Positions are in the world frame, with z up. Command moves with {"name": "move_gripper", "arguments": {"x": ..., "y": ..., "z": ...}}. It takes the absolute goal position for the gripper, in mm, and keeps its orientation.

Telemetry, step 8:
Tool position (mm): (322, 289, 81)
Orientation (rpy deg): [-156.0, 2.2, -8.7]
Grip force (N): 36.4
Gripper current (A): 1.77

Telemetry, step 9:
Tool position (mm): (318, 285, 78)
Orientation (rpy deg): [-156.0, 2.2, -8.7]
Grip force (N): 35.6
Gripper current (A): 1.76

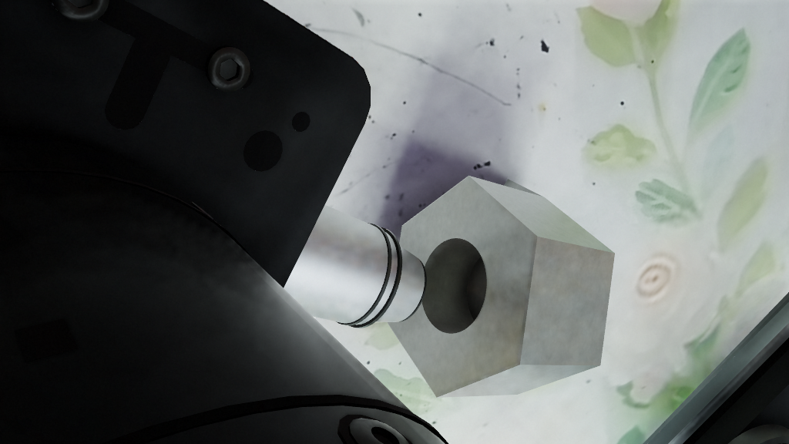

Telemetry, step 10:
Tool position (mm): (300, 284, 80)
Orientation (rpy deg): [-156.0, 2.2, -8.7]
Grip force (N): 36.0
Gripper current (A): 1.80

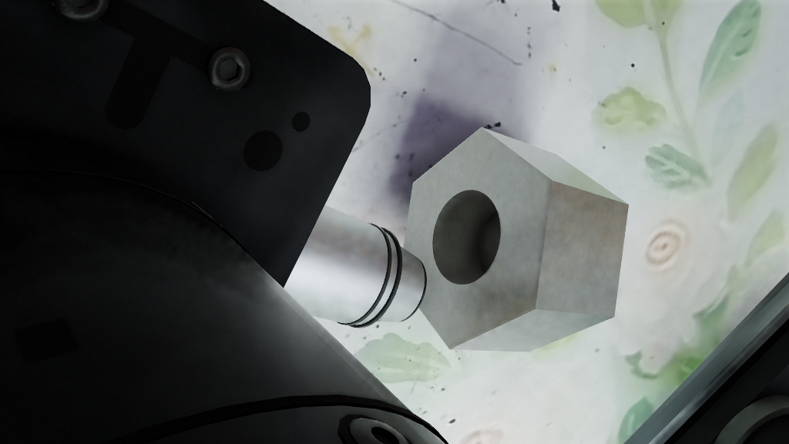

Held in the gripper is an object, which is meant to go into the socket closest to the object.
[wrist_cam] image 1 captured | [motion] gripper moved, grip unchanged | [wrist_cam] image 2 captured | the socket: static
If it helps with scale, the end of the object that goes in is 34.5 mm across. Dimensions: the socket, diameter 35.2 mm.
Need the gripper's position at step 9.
(318, 285, 78)

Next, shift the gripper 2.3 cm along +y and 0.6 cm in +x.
{"name": "move_gripper", "arguments": {"x": 306, "y": 307, "z": 80}}
